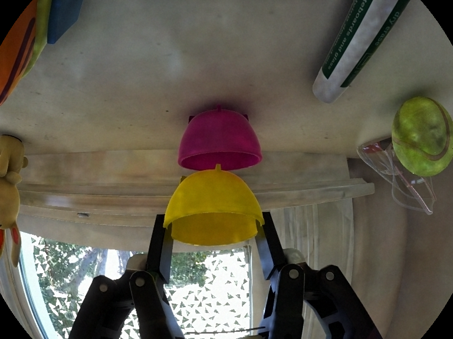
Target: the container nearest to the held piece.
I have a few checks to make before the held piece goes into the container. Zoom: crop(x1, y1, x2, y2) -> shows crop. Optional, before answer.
crop(160, 120, 320, 280)
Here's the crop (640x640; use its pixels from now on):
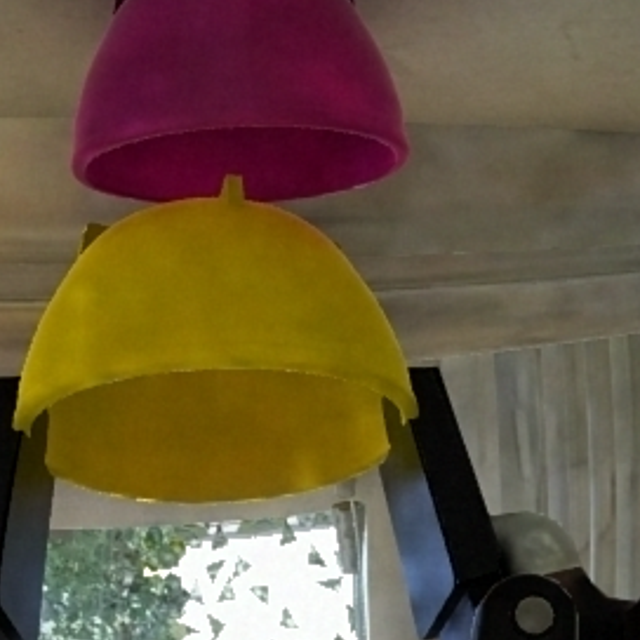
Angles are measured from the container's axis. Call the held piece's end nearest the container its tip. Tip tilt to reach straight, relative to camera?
29° toward the camera.
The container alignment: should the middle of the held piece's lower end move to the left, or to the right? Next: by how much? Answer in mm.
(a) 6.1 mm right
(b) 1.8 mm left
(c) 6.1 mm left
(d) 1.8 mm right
a
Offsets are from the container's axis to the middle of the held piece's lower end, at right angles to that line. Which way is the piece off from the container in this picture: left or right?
left
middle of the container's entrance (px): [240, 173]
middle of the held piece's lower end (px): [209, 259]
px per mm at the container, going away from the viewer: 1.3
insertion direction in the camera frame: [-0.05, -0.98, 0.20]
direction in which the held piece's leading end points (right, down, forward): [-0.08, -0.76, 0.64]
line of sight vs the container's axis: 76°
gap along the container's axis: 14.9 mm
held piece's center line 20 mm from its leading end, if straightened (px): [214, 377]
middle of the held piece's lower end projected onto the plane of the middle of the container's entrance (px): [205, 174]
